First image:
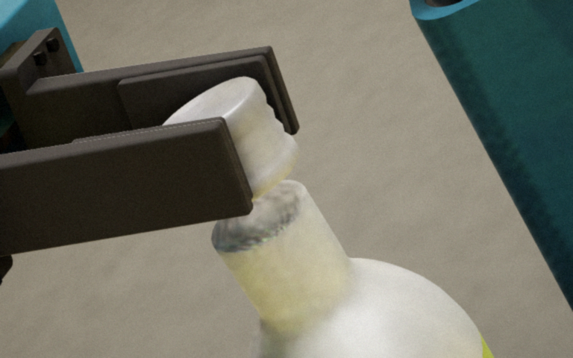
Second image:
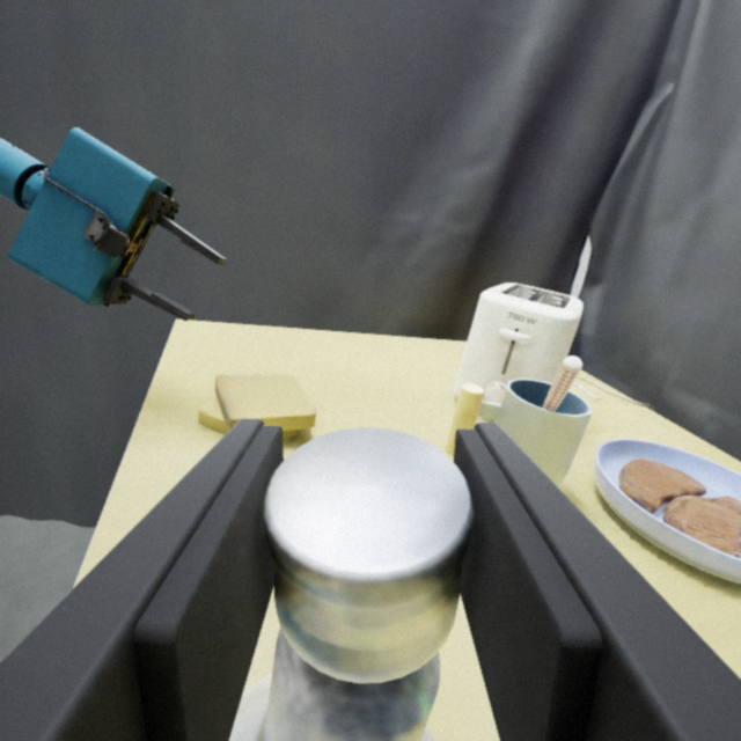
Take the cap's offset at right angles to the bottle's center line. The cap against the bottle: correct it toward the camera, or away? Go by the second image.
toward the camera

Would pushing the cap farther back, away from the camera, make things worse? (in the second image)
Yes

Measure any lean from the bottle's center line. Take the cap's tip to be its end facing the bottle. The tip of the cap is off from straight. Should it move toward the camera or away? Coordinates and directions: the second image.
toward

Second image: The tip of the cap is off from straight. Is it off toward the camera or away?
away

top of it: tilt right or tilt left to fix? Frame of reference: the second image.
right

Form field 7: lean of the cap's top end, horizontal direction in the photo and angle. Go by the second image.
Left, 7°

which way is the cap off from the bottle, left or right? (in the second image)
left

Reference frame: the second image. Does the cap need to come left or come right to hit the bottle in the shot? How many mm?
Right, 1.0 mm
